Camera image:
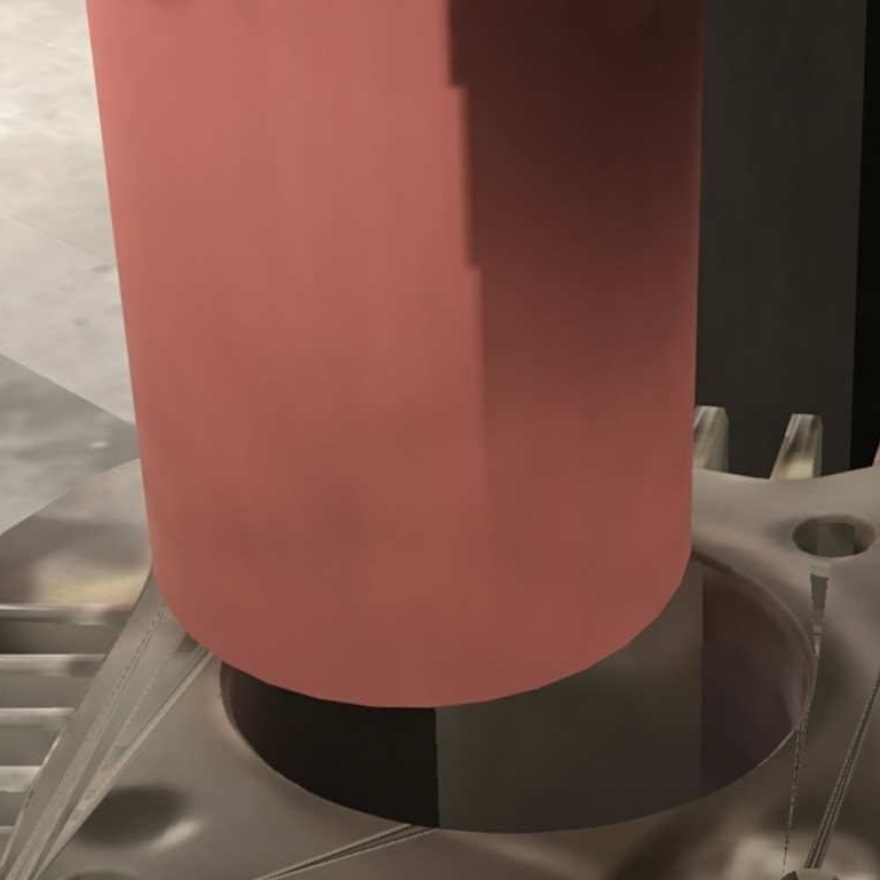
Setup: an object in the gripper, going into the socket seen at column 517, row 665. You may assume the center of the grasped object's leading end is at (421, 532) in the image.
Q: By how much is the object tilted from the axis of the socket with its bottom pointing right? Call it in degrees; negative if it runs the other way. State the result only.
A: 0
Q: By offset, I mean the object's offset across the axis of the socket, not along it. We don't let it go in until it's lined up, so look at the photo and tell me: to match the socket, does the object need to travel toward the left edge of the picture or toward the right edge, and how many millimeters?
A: Toward the right edge, 7.7 mm
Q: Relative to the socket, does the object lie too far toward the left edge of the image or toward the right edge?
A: It lies too far toward the left edge.
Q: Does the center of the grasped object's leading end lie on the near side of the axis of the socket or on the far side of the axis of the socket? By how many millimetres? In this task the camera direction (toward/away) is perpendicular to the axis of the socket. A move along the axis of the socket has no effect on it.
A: 14.8 mm to the far side
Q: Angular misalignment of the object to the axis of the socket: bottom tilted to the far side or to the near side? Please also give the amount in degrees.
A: 8° to the far side
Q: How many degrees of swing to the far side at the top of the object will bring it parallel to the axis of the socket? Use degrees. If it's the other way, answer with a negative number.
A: 8
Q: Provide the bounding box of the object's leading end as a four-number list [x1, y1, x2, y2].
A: [152, 379, 690, 706]
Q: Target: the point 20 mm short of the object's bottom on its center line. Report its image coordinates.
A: (412, 338)
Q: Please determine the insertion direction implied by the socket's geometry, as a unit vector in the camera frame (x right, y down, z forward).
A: [0.02, 0.87, 0.49]
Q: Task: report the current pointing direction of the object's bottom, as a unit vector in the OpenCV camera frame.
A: [0.02, 0.79, 0.61]
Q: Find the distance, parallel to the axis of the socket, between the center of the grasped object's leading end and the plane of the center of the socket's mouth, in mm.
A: 4.5 mm
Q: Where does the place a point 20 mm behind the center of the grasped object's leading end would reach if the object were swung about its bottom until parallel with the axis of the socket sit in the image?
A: (414, 321)
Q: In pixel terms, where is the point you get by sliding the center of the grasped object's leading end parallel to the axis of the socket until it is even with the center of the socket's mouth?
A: (423, 578)
